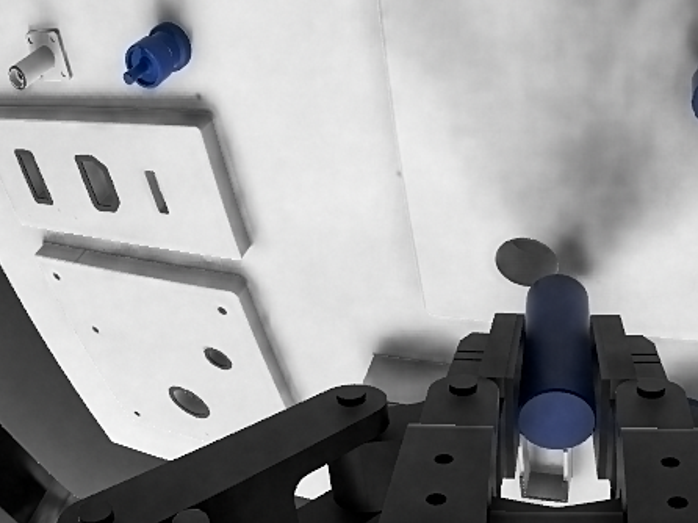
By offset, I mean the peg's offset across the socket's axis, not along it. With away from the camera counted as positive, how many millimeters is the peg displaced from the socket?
3.5 mm

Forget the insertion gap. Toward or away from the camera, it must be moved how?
Toward the camera

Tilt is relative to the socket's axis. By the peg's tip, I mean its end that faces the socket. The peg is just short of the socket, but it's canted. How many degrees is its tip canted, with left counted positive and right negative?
+5°

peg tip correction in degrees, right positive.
5

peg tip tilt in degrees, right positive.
-5

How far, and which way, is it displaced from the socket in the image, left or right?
10.1 mm right

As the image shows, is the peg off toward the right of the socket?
Yes

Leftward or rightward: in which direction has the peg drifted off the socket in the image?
Rightward

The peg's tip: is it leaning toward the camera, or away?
away

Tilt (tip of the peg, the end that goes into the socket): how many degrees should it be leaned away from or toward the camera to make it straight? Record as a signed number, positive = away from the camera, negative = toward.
-16°

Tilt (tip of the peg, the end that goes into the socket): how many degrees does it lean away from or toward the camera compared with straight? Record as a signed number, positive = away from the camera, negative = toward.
16°
